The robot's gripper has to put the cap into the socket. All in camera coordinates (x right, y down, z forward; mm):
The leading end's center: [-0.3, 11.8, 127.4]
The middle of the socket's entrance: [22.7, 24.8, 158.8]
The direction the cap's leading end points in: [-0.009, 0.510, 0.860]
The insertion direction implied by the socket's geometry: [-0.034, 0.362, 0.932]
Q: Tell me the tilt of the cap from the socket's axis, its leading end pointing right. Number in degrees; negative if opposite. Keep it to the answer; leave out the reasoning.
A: 1
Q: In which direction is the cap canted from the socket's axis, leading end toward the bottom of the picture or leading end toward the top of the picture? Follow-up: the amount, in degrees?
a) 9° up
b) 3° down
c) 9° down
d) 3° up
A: c
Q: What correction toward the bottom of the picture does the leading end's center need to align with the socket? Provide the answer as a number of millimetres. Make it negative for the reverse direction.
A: 1
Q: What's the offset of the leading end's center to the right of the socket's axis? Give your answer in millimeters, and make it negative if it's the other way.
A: -24
